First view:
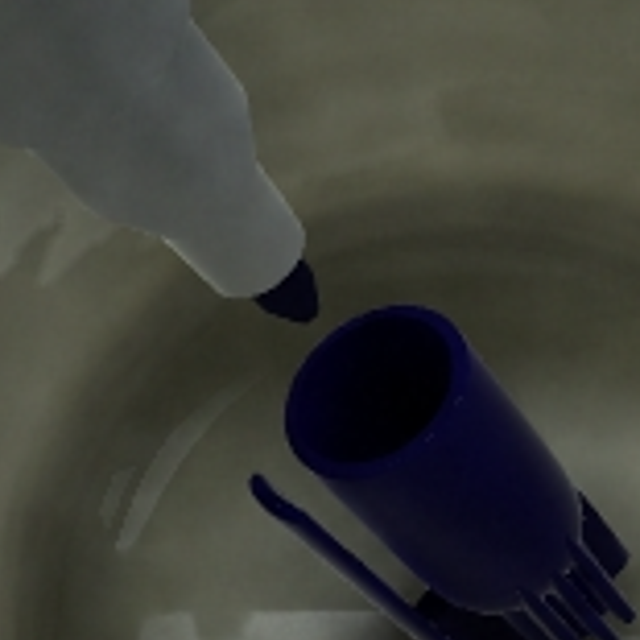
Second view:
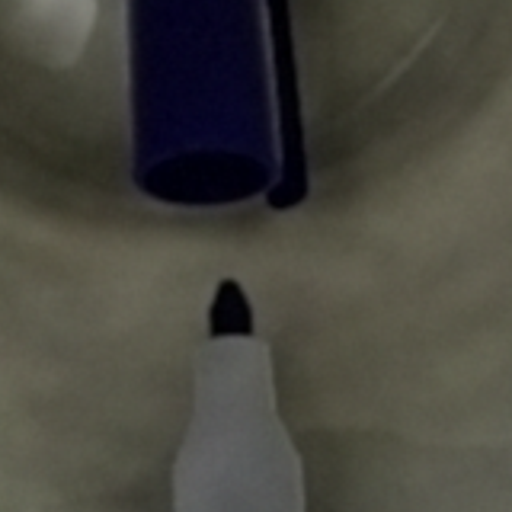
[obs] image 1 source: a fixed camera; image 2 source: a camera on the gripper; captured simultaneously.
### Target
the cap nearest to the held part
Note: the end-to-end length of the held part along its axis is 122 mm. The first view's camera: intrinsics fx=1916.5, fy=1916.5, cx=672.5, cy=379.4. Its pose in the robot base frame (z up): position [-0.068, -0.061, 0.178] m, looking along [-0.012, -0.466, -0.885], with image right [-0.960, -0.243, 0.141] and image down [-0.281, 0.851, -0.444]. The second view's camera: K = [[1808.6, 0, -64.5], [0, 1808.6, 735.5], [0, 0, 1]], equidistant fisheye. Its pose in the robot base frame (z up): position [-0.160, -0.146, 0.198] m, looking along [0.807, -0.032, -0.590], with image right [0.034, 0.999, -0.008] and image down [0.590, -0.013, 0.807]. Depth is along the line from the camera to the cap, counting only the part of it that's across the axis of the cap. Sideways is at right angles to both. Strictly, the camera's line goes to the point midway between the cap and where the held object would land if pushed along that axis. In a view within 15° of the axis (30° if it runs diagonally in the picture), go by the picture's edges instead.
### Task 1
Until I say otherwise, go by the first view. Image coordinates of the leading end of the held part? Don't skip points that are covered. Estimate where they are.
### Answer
(310, 316)
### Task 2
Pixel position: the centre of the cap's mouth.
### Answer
(373, 388)
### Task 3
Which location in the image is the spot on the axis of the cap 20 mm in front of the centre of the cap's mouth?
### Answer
(236, 234)
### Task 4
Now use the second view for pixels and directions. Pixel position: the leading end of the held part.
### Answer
(228, 278)
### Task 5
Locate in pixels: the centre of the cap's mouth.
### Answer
(206, 177)
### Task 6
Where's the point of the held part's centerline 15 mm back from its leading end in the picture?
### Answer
(235, 420)
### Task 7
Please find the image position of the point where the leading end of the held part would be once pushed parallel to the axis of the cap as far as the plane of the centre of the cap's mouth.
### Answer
(221, 170)
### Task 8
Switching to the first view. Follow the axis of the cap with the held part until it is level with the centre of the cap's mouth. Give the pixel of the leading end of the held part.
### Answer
(389, 404)
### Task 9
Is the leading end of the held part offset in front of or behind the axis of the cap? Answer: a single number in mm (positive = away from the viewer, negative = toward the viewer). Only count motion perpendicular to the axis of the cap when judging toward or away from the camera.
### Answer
-2
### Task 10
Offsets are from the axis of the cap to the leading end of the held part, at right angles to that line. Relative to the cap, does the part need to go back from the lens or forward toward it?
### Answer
Back from the lens, 2 mm.
